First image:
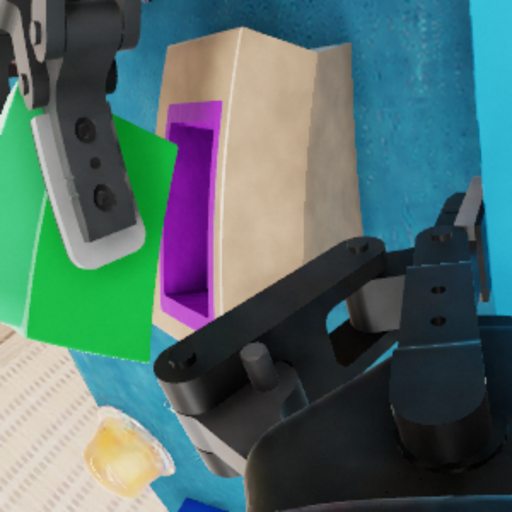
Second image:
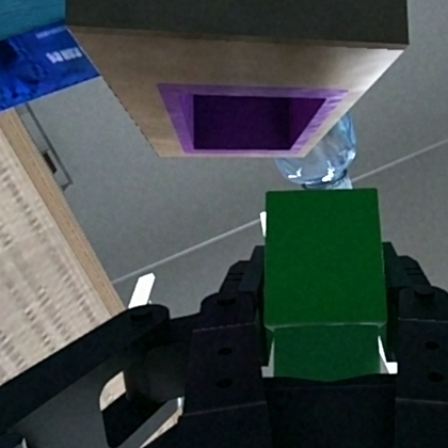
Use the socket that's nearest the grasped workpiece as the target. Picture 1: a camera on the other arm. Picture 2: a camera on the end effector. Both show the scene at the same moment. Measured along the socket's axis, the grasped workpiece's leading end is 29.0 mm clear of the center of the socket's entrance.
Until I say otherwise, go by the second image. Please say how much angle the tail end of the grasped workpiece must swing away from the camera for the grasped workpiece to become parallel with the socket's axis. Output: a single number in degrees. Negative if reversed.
15

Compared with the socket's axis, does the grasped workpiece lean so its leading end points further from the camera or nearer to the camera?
Further

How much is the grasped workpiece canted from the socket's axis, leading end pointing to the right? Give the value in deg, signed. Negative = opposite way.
1

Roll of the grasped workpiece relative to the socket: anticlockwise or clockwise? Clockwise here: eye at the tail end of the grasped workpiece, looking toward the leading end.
Anticlockwise

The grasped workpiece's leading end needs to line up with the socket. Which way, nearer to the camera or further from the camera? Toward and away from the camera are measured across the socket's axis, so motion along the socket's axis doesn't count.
Nearer

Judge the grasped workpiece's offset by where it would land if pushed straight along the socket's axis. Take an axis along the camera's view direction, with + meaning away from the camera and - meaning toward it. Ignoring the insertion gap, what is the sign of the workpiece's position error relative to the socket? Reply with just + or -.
+
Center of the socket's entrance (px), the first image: (184, 215)
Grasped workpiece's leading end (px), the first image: (139, 251)
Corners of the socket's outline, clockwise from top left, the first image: (170, 122), (215, 121), (209, 319), (164, 295)
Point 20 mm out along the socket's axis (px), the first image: (136, 213)
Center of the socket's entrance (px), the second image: (247, 129)
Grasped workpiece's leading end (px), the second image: (322, 222)
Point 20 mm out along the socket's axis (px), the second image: (248, 193)
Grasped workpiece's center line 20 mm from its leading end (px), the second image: (324, 282)
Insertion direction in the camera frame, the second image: [-0.03, -1.00, 0.08]
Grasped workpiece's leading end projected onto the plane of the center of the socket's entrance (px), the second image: (319, 136)
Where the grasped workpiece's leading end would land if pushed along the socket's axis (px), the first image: (217, 251)
